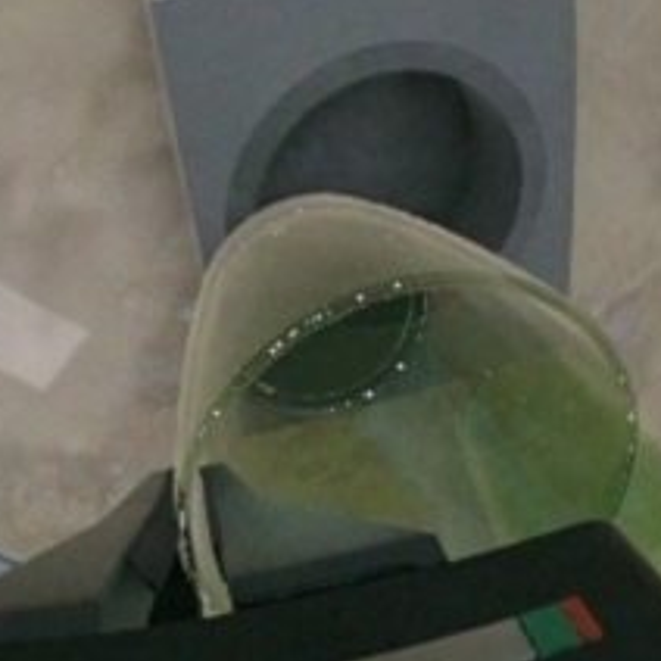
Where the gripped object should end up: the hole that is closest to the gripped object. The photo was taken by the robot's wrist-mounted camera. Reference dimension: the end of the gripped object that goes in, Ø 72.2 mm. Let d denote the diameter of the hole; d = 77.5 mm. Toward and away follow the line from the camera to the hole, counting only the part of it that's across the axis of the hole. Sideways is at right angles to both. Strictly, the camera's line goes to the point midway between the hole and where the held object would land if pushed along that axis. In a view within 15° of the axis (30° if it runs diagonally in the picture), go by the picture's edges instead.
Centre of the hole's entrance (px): (395,207)
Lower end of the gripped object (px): (315,307)
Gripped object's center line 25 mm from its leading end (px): (337,345)
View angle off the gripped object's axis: 25°
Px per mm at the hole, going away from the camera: 3.1
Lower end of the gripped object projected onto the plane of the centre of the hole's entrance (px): (304,284)
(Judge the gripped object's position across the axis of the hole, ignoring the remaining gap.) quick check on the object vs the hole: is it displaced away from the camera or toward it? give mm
away from the camera, 6.0 mm
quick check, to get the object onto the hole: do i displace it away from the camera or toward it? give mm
toward the camera, 6.0 mm
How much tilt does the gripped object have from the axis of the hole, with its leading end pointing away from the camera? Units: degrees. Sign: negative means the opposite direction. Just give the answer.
12
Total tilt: 12°
